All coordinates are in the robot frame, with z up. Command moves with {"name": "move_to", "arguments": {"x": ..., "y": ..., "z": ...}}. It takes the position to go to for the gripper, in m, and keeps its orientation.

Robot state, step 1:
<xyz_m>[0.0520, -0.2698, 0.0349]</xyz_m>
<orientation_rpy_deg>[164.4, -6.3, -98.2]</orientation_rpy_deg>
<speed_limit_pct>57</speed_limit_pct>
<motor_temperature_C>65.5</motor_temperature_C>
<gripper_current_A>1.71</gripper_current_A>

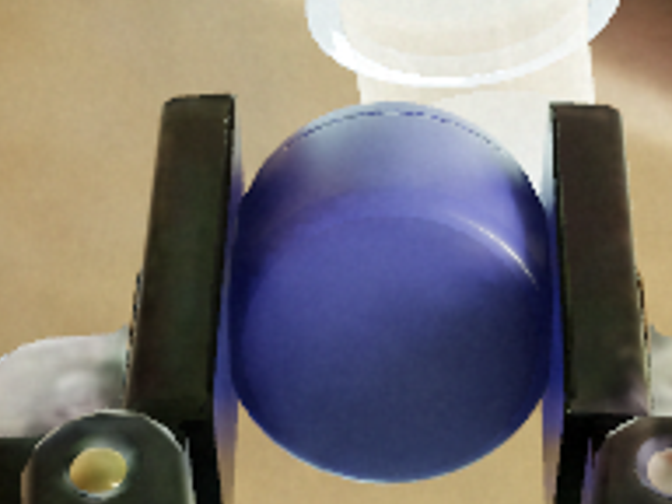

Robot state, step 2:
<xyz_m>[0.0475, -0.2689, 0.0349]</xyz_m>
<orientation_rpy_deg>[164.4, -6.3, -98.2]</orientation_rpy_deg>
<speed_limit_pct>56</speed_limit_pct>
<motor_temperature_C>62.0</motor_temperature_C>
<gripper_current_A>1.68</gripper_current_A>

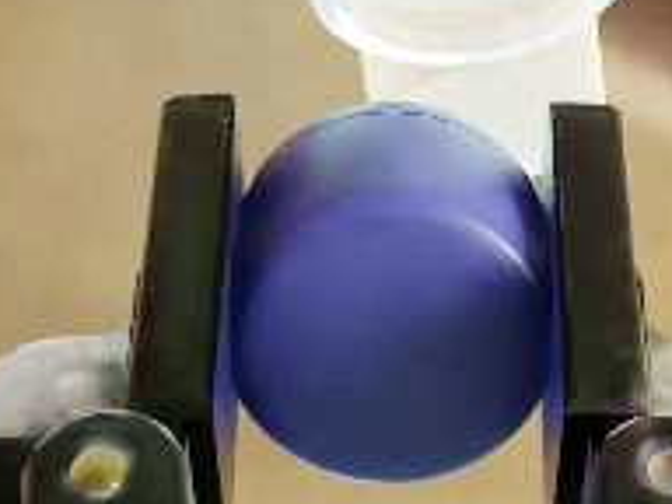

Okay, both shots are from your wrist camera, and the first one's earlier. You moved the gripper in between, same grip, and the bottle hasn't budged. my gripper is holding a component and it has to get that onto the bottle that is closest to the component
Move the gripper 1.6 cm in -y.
{"name": "move_to", "arguments": {"x": 0.0475, "y": -0.2849, "z": 0.0349}}

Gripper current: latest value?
1.68 A
